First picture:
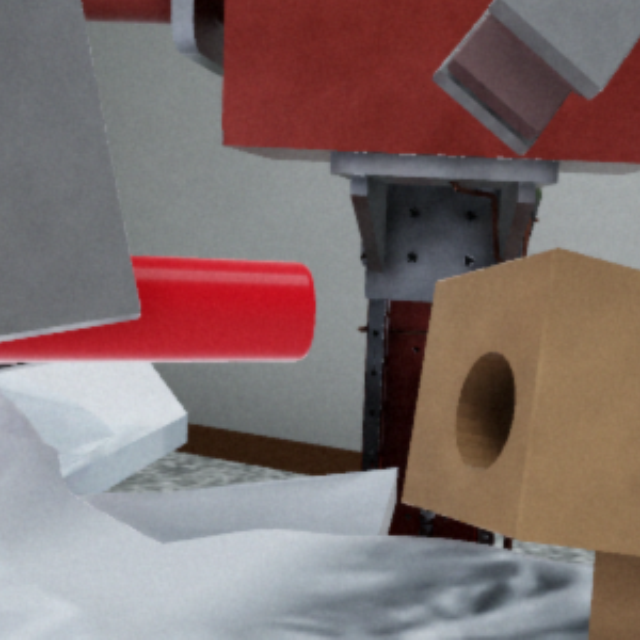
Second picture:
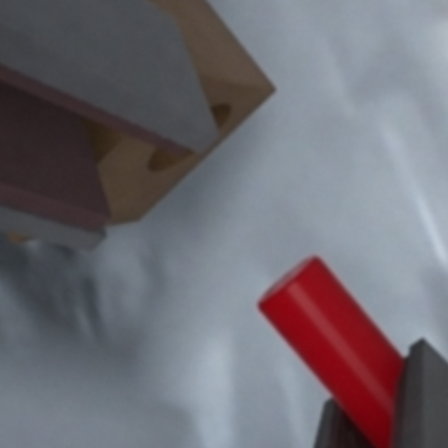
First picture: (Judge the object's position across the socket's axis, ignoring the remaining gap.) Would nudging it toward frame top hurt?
Yes
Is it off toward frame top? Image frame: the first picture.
Yes
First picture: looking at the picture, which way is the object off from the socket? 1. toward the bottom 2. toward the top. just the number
2
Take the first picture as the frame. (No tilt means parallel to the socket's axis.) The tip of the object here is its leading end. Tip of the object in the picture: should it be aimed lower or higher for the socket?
lower
